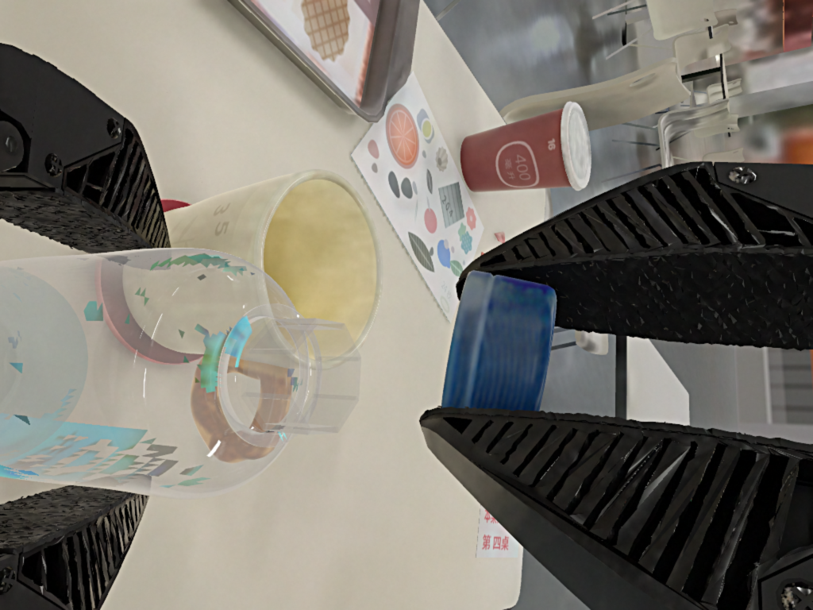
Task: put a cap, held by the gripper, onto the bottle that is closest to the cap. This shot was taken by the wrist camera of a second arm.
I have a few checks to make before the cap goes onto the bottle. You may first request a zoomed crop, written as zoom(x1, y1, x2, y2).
zoom(230, 90, 690, 550)
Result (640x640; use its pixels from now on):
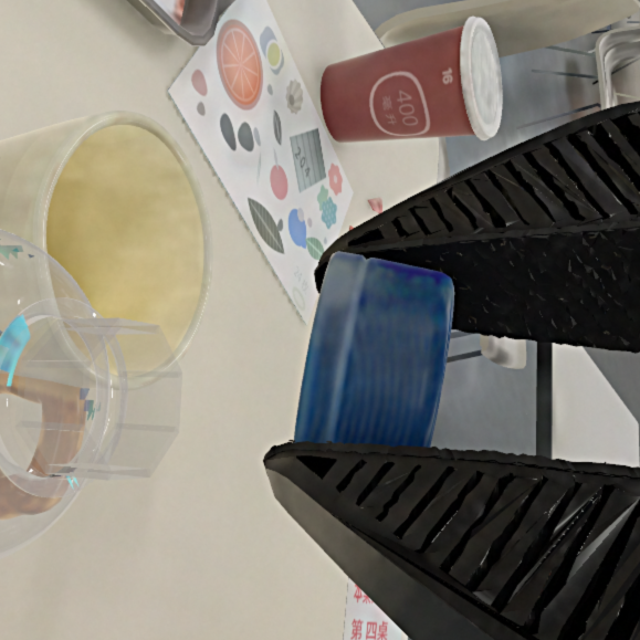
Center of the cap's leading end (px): x=315, y=361
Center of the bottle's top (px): x=135, y=399
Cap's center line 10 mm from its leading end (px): x=386, y=375
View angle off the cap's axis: 86 degrees

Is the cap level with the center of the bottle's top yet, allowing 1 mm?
No
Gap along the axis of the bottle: 29 mm
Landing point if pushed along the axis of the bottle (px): x=148, y=360
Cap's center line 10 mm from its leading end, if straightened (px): x=382, y=361

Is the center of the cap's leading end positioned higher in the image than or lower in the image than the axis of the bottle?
Higher

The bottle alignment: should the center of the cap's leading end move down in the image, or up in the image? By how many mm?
6 mm down

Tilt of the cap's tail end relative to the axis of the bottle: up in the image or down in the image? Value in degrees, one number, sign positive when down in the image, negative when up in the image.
10

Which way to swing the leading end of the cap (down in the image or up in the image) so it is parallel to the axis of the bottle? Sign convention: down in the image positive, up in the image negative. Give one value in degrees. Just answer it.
10

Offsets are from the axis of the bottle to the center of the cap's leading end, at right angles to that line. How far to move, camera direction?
3 mm toward the camera.

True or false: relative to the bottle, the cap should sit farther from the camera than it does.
False

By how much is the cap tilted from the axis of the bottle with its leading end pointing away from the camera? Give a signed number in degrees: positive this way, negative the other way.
-23
